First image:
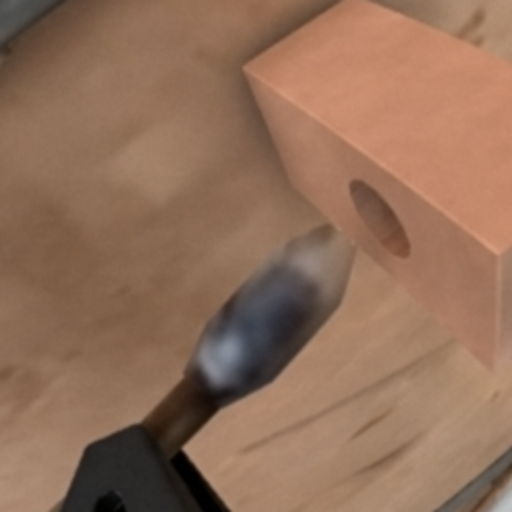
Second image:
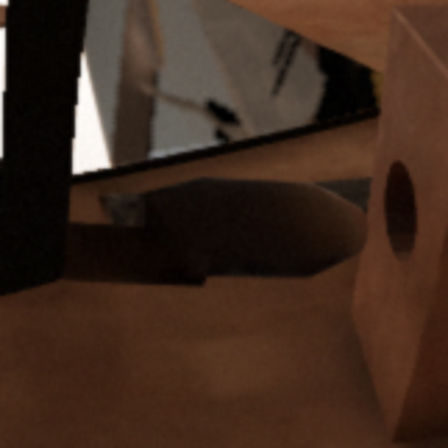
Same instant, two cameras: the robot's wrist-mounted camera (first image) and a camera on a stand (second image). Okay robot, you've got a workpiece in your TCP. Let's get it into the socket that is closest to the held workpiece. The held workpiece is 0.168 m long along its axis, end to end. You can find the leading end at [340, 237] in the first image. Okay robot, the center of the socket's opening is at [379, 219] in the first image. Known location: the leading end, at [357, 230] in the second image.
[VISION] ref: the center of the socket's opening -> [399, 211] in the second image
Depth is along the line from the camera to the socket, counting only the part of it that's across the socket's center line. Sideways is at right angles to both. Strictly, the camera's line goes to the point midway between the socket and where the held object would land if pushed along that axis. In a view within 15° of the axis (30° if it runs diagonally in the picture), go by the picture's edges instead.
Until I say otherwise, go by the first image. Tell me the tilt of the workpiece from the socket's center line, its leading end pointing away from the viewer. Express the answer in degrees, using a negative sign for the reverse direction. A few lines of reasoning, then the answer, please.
If it were straight, the workpiece would be seen about 76° from end-on
It's seen about 76° from end-on
Its rear end leans 76 - 76 = 0°
Answer: 0

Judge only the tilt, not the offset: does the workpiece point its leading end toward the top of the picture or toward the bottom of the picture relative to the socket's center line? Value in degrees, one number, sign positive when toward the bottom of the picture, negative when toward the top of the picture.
-13

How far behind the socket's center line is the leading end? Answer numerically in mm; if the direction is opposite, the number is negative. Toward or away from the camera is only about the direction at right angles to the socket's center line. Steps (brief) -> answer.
The first image: leading end at [340, 237], socket at [379, 219]
The second image: leading end at [357, 230], socket at [399, 211]
Let g be the gap along the axis, d the offset away from the first image's camera, and s the offset downward in the first image
s ≈ -1.9 mm
In the first image it looks 8.5 mm out along the axis: 0.95 g + 0.31 d = 8.5
In the second image it looks 3.0 mm across the axis (down is positive): 0.96 d - 0.27 s = 3.0
Solving: g = 8.1 mm, d = 2.6 mm
Answer: 2.6

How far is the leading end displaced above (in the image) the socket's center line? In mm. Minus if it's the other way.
1.9
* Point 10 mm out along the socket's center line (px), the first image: [341, 248]
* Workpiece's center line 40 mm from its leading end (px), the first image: [207, 387]
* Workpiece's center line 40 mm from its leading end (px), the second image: [146, 225]
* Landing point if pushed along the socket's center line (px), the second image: [398, 227]
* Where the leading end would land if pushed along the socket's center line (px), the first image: [370, 214]

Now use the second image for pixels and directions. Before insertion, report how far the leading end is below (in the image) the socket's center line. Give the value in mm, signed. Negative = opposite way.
3.0
